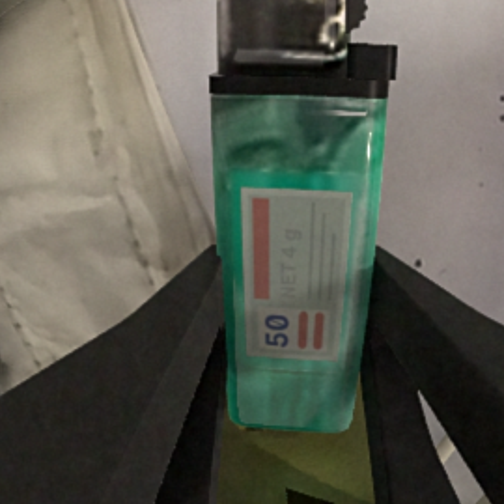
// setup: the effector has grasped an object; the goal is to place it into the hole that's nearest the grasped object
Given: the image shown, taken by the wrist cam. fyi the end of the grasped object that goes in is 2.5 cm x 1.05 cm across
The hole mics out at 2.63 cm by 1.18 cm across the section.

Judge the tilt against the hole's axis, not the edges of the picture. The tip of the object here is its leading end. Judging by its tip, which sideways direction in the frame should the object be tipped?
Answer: Right
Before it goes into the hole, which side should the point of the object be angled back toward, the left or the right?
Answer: It should be angled back toward the right.
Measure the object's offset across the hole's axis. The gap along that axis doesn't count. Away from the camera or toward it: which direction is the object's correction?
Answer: Away from the camera.
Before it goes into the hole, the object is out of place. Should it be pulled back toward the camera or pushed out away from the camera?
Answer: Pushed out
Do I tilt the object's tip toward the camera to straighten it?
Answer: Yes.
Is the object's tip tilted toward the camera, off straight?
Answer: No.
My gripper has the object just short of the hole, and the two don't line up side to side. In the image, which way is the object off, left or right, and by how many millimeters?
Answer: Left, 1 mm
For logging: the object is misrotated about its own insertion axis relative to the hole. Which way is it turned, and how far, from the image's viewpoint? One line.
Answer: clockwise 8 degrees
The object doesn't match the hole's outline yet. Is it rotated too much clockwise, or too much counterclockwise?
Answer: It's rotated too much clockwise.
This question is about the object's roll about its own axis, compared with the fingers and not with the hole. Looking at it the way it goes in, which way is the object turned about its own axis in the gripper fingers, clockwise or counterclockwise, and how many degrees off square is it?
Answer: 7° clockwise
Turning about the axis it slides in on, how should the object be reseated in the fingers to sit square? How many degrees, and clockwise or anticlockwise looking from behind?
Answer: 7 degrees anticlockwise
